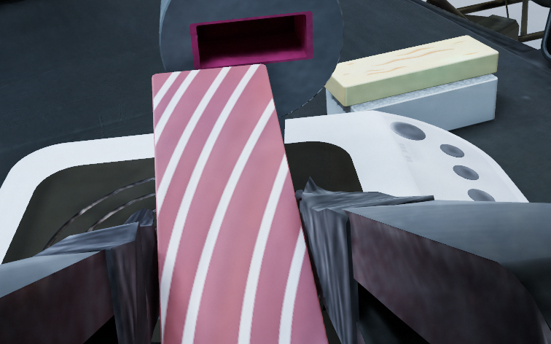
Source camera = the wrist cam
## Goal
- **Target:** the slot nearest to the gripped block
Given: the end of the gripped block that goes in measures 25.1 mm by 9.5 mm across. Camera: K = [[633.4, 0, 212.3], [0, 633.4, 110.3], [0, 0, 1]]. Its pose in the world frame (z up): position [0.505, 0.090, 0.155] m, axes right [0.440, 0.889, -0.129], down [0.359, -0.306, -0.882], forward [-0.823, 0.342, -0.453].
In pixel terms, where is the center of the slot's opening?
(252, 41)
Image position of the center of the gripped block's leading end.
(209, 83)
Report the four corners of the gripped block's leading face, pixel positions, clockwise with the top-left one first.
(151, 72), (265, 61), (265, 93), (156, 104)
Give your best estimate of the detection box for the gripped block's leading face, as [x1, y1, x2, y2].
[151, 61, 265, 104]
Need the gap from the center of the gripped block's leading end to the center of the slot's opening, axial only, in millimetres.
17
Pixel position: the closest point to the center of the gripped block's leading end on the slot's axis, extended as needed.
(261, 69)
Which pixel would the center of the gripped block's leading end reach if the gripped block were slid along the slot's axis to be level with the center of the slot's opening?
(206, 54)
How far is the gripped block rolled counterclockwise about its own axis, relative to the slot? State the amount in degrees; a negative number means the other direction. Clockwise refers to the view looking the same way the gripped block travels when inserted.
-1
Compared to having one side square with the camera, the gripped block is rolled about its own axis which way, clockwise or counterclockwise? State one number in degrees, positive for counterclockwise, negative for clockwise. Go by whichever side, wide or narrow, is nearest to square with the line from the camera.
-2
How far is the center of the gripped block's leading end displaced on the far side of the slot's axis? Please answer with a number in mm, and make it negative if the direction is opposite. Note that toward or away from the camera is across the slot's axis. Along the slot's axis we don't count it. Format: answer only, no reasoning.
+1
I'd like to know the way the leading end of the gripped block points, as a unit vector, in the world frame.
[-0.88, 0.38, 0.29]
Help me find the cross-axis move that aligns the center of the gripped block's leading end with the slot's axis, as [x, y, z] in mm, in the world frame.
[4.6, 10.8, 1.6]
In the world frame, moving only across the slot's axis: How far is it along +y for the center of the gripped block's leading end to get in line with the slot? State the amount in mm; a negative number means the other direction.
+11
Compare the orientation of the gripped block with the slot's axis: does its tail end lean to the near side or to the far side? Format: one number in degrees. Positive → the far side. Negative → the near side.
+17
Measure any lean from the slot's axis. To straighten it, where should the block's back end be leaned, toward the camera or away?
It should be leaned toward the camera.
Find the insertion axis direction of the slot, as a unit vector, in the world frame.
[-0.92, 0.39, 0.00]
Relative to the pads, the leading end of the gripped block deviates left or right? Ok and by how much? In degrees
3° left
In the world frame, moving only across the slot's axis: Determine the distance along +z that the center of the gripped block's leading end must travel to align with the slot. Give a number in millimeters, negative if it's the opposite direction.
+2
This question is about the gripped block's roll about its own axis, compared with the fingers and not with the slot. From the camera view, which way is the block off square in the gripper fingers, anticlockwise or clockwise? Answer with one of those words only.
clockwise
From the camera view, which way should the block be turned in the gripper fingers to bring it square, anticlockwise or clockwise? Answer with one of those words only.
anticlockwise
